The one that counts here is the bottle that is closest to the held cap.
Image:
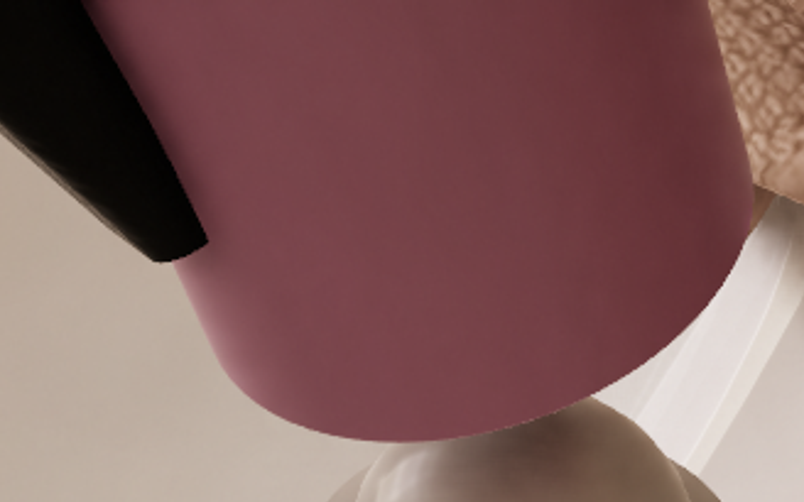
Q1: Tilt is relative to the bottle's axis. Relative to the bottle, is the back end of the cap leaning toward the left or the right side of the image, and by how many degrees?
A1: Toward the left side, 14.2 degrees

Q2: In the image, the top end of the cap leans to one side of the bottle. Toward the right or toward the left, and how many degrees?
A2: Toward the left, 14.2°

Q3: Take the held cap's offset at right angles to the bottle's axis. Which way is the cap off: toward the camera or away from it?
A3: Away from the camera, 2 mm.

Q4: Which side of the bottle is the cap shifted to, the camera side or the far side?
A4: The far side, 2 mm.

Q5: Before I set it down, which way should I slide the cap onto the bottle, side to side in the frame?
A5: Right

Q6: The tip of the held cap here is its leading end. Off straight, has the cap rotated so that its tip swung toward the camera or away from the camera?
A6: Away from the camera
